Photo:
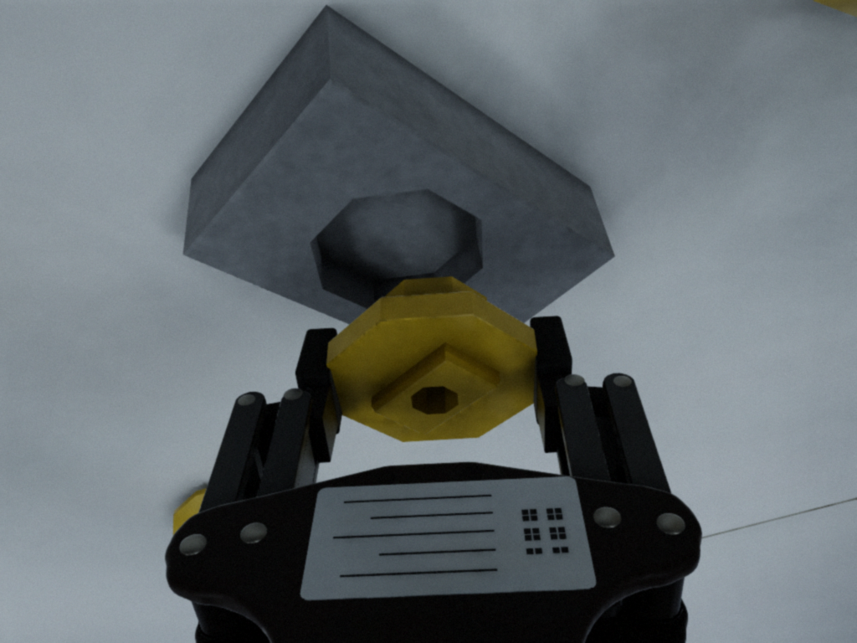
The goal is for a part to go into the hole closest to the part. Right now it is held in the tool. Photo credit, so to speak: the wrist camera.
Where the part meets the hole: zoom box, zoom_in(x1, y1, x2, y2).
zoom_in(250, 130, 600, 480)
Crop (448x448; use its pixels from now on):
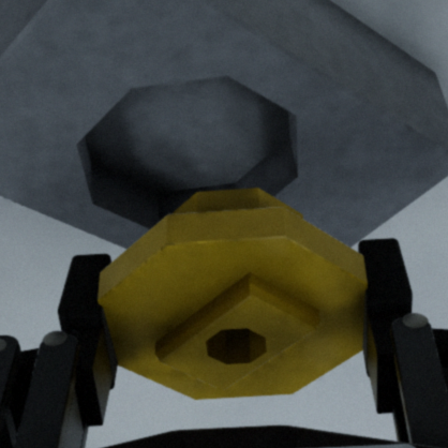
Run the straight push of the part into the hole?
Not yet. Tilt the part's tail end 5.1° to the right and 3.4° further from the camera, pivoting on its leading end. Move the part 6.4 mm to the left and 2.3 mm further from the camera. Then push it straight in.
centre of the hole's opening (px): (191, 161)
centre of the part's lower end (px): (232, 238)
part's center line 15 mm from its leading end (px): (234, 297)
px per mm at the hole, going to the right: 4.6
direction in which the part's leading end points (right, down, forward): [-0.02, -0.75, 0.66]
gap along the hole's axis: 24.4 mm
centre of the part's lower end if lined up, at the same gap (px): (202, 249)
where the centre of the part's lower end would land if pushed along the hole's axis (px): (219, 149)
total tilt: 6.1°
